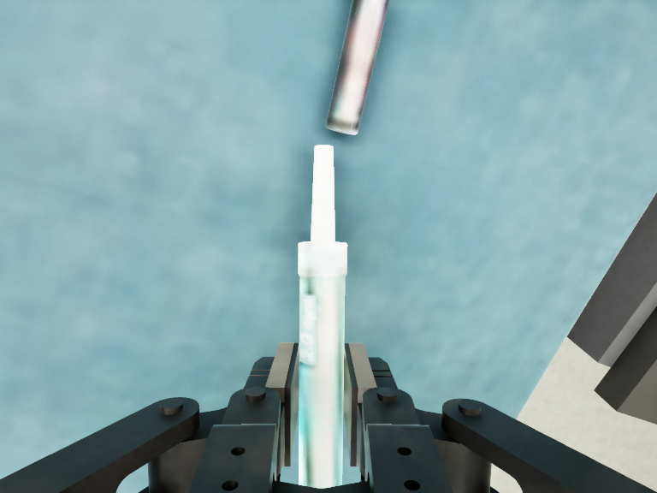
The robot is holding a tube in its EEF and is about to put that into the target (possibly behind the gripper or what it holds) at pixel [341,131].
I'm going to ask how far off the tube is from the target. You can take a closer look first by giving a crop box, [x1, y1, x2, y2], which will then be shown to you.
[220, 110, 380, 270]
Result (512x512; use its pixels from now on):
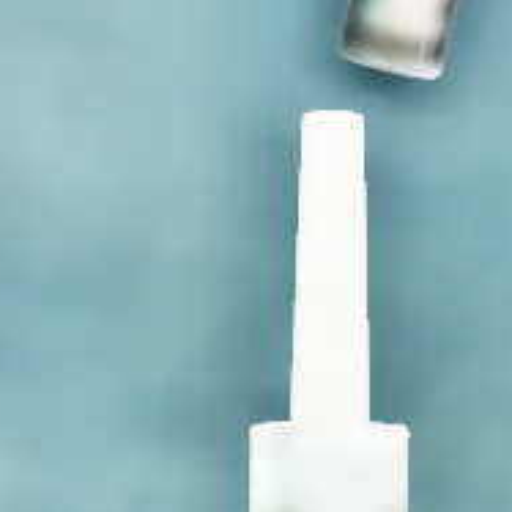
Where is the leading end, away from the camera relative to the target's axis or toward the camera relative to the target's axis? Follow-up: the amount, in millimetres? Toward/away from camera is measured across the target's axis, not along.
Hard to tell from this view: probably between 16.0 mm toward and 3.0 mm toward. I'd look again from closer, or from another side.
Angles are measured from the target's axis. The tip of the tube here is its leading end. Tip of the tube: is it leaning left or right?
Left.
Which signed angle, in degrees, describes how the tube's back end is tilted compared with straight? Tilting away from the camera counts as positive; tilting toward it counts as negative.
-16°
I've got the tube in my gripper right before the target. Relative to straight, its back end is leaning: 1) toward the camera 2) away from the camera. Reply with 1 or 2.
1
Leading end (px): (333, 115)
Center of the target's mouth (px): (388, 67)
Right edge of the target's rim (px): (431, 77)
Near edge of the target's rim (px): (388, 71)
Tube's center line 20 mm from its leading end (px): (330, 318)
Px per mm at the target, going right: 9.6
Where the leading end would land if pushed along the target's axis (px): (344, 64)
